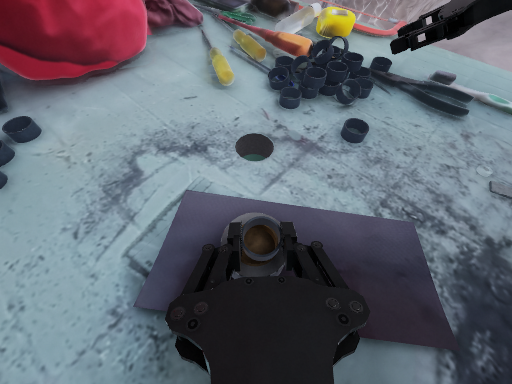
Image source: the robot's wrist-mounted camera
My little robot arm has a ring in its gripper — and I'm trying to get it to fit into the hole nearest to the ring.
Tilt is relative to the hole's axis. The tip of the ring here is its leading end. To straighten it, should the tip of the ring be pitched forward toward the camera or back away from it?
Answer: The tip should be pitched forward toward the camera.
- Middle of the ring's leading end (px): [260, 241]
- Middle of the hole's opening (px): [255, 242]
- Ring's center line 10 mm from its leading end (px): [261, 237]
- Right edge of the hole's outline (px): [276, 245]
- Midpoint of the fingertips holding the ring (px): [261, 227]
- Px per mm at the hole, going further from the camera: 1.2
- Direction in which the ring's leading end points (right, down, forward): [-0.01, 0.46, 0.89]
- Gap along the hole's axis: 3.9 mm
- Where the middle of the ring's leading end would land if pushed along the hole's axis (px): [260, 243]
